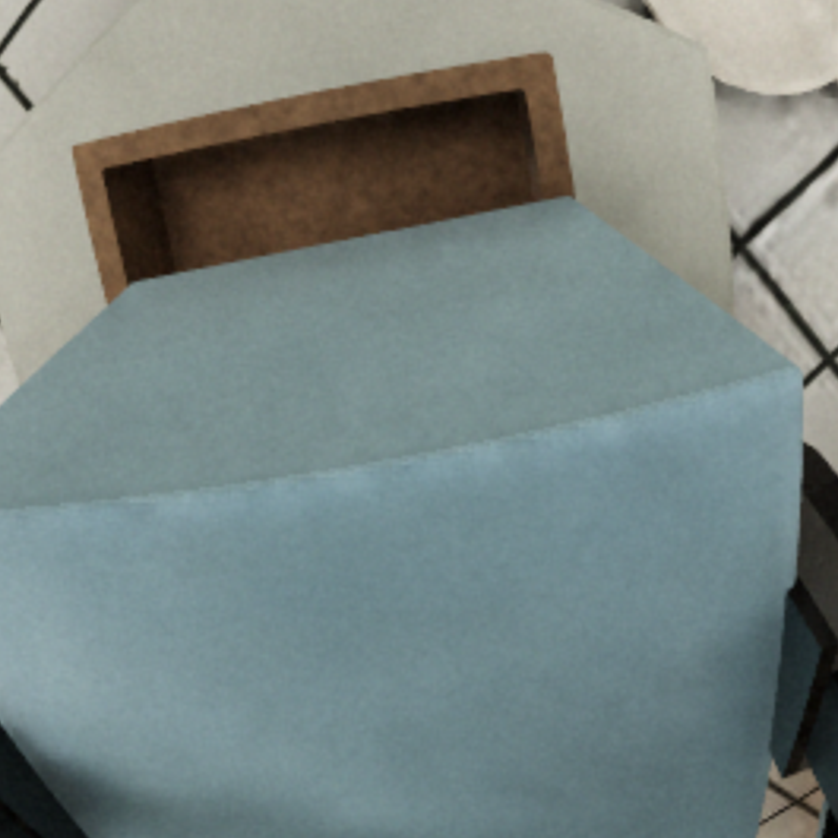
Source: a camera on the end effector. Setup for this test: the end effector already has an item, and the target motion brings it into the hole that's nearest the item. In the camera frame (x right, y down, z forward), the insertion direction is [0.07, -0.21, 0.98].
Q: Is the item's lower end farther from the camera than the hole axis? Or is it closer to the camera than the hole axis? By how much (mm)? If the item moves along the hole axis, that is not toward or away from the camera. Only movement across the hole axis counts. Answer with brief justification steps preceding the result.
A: Leading end at (392,439), hole at (342,341)
Gap along the axis ≈ 6.8 mm
Pushed straight in, it lands at (395,422)
Its miss has a component of 61.7 px farther from the camera
Scale that way ≈ 5.24 px/mm
Offset = 61.7 / 5.24 = 11.8 mm
So: 11.8 mm farther
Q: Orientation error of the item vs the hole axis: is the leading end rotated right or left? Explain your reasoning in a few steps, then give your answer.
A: Leading end at (392,439)
50 mm back along its center line: (397,644)
If it were straight, that would be at (351,638)
The difference has a component of 45.9 px right
At about 8.99 px/mm, that's 45.9 / 8.99 = 5.1 mm
Its back end leans asin(5.1 / 50) = 6° that way, so its leading end points left
So: left
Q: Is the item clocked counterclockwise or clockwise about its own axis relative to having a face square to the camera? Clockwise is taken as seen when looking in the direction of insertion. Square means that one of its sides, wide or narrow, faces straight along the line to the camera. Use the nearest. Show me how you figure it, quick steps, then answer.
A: Across its leading end, its midline runs from (192,471) to (599,397)
Square to the camera, that would run from (184,439) to (599,430)
So it's rolled about 10° counterclockwise
So: counterclockwise
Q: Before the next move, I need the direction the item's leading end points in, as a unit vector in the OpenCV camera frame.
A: [-0.03, -0.22, 0.97]
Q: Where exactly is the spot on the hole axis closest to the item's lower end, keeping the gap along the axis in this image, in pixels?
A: (335,355)
